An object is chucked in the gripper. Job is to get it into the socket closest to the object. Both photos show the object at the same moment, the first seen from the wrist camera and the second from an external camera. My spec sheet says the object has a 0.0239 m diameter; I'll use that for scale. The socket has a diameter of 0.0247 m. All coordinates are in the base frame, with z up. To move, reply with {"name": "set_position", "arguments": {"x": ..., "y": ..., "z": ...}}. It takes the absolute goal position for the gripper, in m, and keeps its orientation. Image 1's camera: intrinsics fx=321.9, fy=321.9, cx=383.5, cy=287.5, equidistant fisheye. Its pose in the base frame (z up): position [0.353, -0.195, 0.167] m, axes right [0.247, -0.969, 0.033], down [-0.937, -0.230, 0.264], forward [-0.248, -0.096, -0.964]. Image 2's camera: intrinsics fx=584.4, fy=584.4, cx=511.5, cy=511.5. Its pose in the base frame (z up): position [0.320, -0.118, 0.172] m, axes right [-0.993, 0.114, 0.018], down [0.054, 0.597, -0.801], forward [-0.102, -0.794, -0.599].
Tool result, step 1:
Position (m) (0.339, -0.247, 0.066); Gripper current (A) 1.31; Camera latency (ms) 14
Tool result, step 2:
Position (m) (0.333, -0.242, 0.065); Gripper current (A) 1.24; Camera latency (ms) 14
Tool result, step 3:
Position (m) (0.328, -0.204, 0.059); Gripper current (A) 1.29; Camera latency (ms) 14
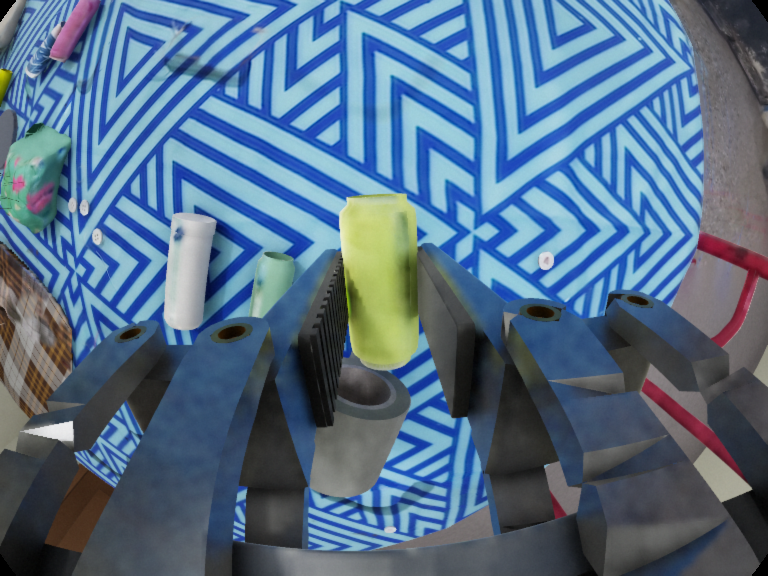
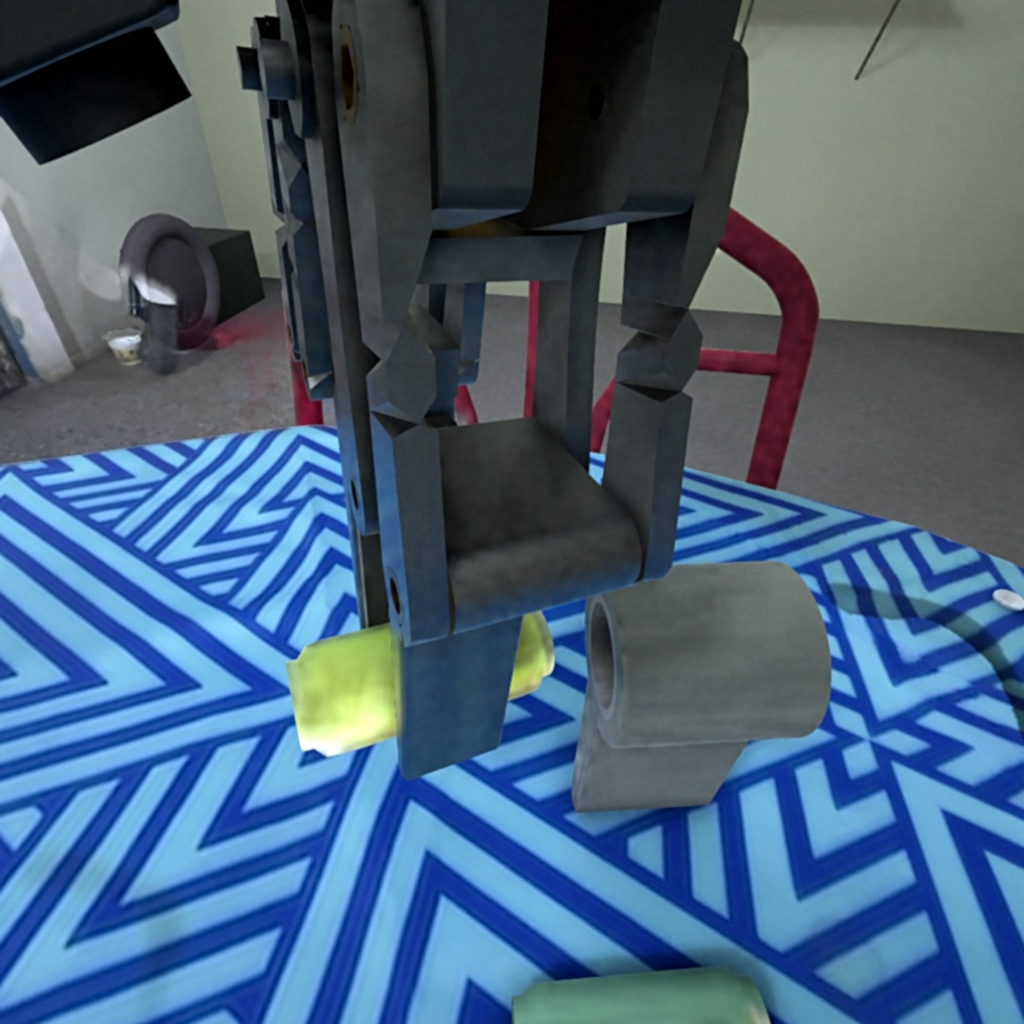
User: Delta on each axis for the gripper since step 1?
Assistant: (-0.011, 0.043, -0.007)

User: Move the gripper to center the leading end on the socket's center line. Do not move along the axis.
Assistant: {"name": "set_position", "arguments": {"x": 0.328, "y": -0.198, "z": 0.059}}
